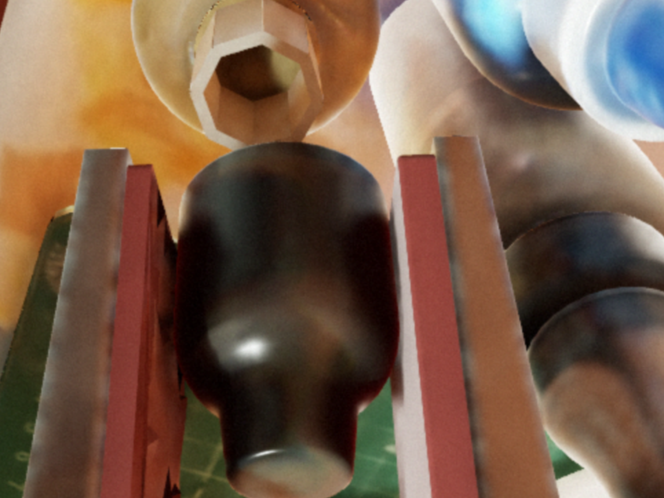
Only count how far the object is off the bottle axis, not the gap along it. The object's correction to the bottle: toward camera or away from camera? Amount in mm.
Toward camera, 4 mm.

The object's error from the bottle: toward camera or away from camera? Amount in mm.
Away from camera, 4 mm.

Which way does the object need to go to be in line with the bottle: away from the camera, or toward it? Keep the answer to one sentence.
It needs to go toward the camera.

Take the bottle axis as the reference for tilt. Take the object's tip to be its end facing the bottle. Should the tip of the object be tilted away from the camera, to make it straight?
Yes

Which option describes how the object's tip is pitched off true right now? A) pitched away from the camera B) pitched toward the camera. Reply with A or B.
B

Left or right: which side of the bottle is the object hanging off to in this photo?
right

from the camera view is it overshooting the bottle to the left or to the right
to the right

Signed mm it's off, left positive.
-2 mm
